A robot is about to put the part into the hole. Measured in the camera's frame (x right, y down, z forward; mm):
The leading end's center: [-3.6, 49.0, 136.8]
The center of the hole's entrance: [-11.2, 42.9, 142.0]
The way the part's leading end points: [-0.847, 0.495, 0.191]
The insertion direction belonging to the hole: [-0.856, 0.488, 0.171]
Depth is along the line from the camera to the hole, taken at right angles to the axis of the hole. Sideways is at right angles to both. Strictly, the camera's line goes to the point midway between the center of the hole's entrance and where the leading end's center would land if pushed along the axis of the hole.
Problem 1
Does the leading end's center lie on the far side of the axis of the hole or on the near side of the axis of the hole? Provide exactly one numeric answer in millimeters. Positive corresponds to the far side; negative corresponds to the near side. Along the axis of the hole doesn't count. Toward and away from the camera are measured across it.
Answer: -2.0

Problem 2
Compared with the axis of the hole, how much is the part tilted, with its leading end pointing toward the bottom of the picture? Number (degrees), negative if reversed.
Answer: 0

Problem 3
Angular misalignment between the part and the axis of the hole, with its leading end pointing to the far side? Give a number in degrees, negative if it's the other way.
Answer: 1

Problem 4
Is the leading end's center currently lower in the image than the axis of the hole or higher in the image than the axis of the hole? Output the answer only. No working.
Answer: Lower
